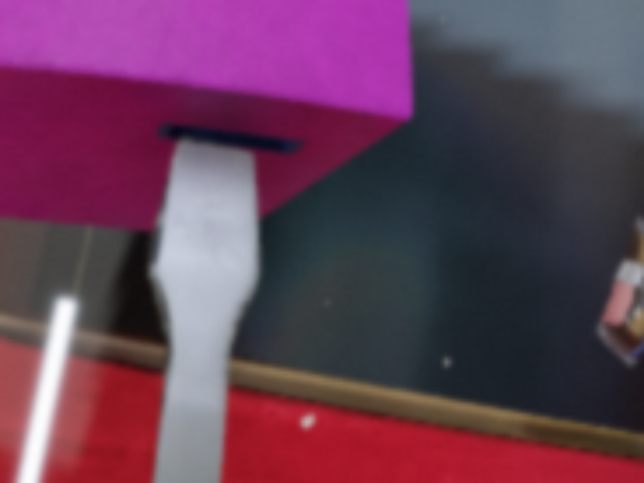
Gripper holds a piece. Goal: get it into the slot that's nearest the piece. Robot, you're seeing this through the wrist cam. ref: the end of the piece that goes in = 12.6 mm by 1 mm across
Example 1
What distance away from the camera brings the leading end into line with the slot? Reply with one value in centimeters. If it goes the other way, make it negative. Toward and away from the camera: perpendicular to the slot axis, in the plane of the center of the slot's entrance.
+0.65
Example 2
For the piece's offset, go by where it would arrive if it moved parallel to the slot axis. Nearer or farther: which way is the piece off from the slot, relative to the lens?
Nearer
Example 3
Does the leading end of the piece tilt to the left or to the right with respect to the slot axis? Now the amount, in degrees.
0°
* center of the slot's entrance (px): [230, 138]
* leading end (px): [215, 139]
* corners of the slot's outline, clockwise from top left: [171, 125], [296, 141], [284, 152], [166, 137]
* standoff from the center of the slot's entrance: 0.23 cm
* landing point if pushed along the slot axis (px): [216, 122]
